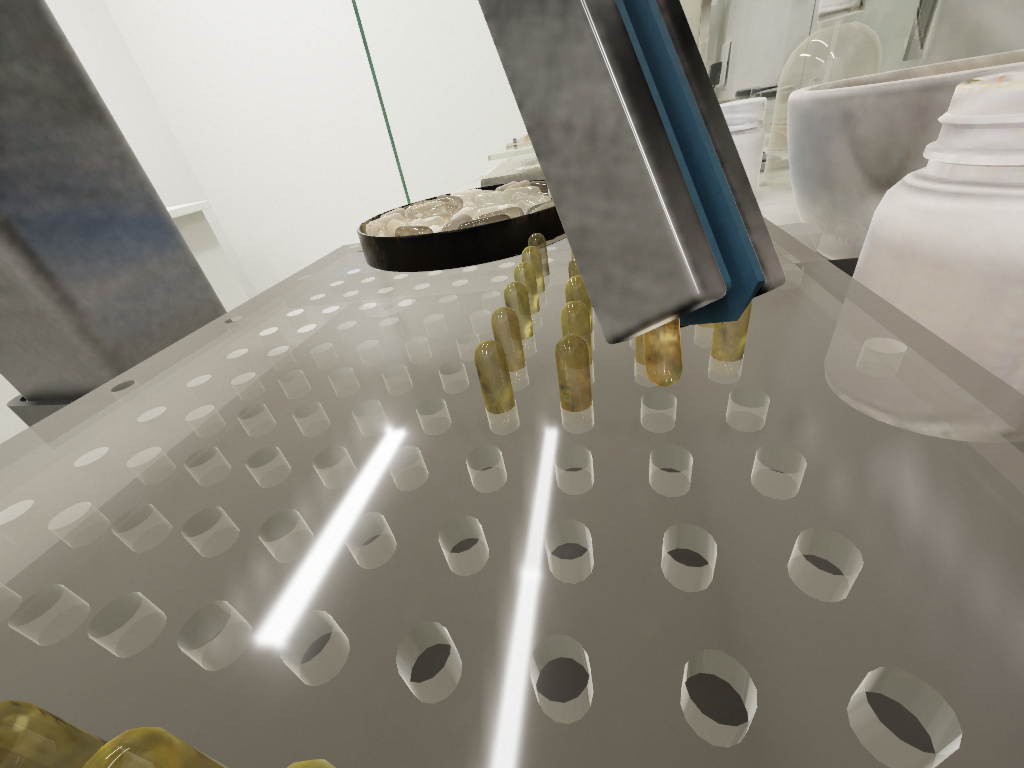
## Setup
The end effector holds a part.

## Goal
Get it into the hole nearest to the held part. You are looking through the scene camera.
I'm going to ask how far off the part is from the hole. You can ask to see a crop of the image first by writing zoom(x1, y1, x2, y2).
zoom(600, 280, 740, 420)
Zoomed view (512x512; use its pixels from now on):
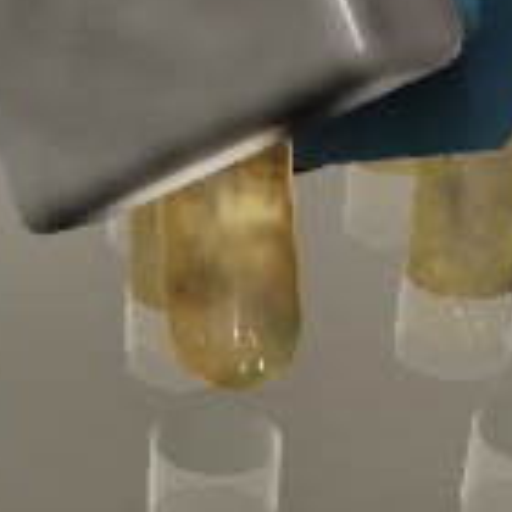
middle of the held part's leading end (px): [239, 390]
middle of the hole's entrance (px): [215, 438]
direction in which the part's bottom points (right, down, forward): [0.14, 0.98, 0.17]
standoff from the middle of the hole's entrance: 4 mm
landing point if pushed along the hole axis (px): [235, 455]
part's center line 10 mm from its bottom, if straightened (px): [248, 209]
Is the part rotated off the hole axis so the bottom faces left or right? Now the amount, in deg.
right, 7 degrees
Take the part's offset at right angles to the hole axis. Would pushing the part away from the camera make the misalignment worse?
No
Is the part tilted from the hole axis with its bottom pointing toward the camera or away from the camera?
toward
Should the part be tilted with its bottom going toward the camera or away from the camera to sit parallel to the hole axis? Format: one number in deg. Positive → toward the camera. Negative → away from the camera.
-22
